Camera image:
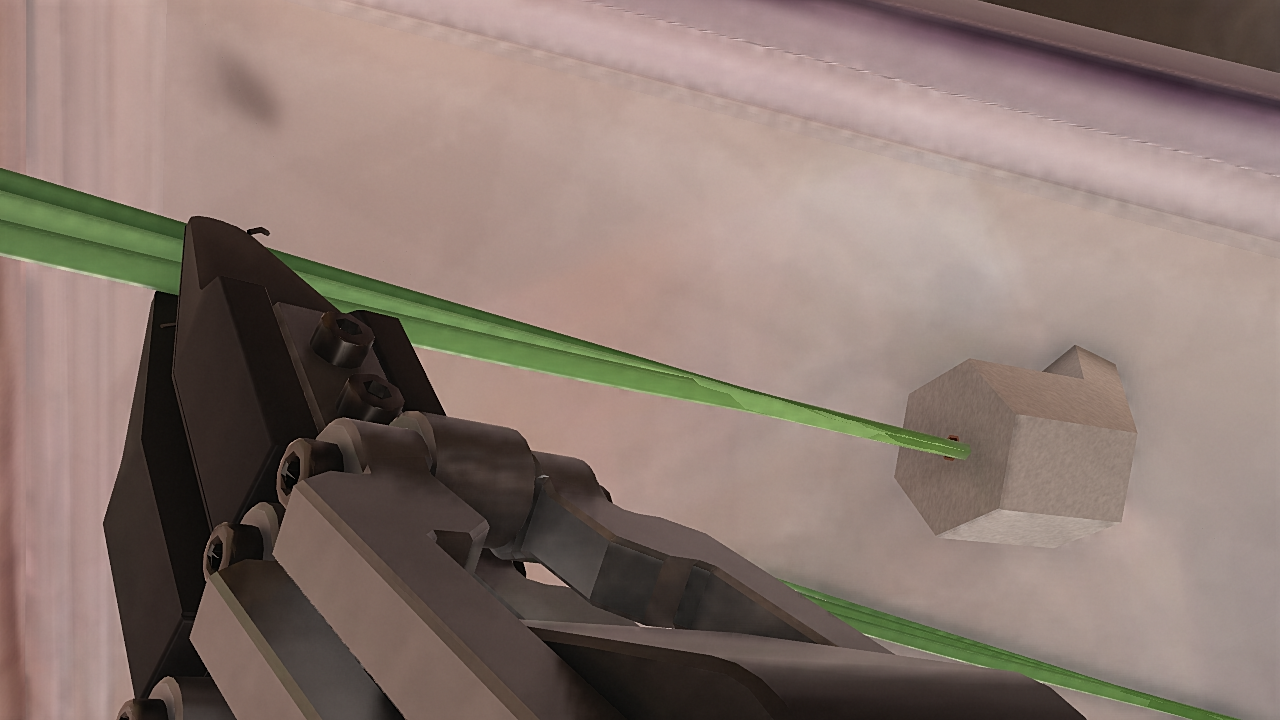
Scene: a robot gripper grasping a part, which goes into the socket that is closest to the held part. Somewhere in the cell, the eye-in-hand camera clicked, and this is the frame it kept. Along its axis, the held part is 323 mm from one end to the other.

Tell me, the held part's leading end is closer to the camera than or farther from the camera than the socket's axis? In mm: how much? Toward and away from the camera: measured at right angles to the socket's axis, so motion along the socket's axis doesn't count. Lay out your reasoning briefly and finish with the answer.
Leading end at [966, 452], socket at [951, 447]
Gap along the axis ≈ 1.8 mm
Pushed straight in, it lands at [972, 453]
Its miss has a component of 21.9 px closer to the camera
Scale that way ≈ 3.32 px/mm
Offset = 21.9 / 3.32 = 6.6 mm
Answer: Closer, 6.6 mm

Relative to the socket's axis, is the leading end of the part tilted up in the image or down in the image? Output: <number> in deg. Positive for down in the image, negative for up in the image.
4

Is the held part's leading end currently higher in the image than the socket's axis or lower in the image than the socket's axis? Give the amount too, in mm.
Lower, 0.5 mm

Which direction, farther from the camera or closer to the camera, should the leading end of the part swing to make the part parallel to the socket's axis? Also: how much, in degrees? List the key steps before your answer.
Leading end at [966, 452]
50 mm back along its center line: [802, 410]
If it were straight, that would be at [768, 425]
The difference has a component of 27.6 px closer to the camera
At about 3.06 px/mm, that's 27.6 / 3.06 = 9.0 mm
Its back end leans asin(9.0 / 50) = 10° that way, so its leading end points farther from the camera
Answer: Closer, 10°
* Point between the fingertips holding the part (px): [196, 247]
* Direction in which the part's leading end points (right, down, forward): [0.77, 0.20, 0.61]
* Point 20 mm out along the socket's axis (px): [878, 437]
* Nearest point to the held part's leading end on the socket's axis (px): [945, 447]
